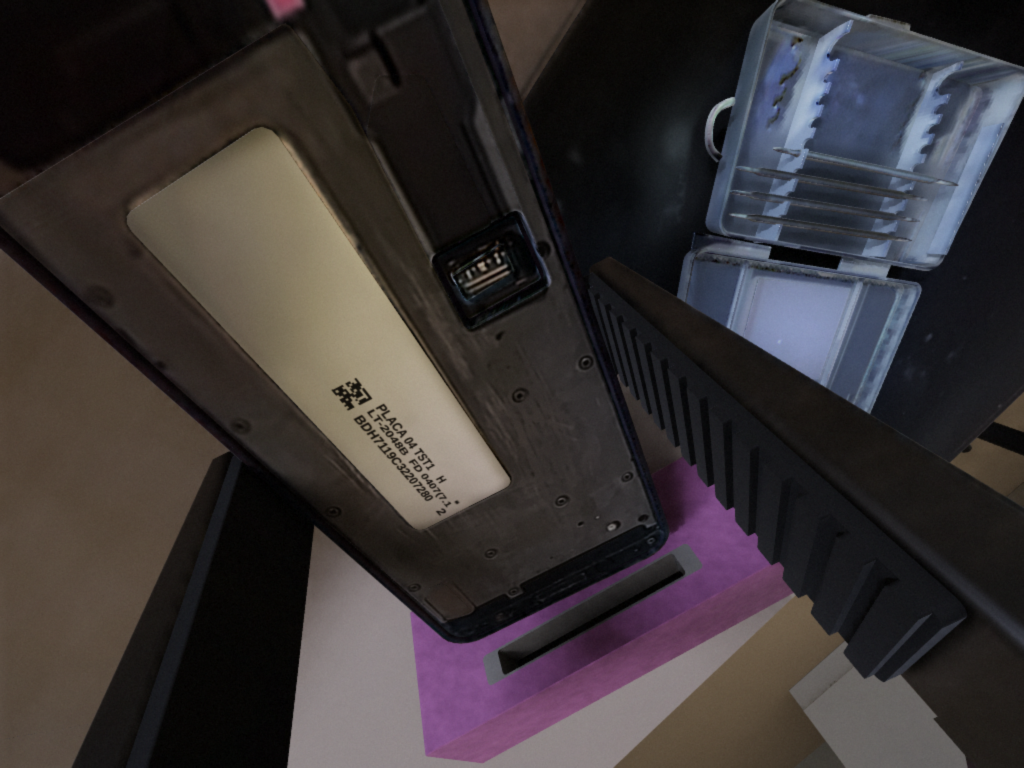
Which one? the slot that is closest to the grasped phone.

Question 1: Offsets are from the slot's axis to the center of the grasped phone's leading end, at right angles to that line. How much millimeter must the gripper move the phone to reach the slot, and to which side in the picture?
0.8 mm to the left

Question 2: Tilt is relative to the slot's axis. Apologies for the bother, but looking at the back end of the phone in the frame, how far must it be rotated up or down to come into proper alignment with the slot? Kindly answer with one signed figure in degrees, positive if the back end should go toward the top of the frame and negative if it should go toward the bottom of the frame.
-9°

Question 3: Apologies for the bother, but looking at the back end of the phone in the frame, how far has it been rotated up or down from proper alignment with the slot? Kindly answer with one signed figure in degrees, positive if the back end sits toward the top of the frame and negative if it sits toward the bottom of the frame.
+9°

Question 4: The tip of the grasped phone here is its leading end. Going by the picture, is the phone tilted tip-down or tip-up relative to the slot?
tip-down

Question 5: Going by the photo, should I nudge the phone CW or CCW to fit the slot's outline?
Nudge it 2° CCW.

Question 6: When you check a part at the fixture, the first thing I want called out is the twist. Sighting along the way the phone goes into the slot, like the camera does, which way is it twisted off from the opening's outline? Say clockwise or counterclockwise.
clockwise

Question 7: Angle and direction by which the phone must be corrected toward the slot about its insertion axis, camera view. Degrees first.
2° counterclockwise

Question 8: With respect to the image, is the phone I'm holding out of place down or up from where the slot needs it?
down

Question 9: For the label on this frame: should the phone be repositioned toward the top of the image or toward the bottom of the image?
Top

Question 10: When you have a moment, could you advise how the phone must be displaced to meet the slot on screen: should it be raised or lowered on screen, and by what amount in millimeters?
Raised, 1.3 mm
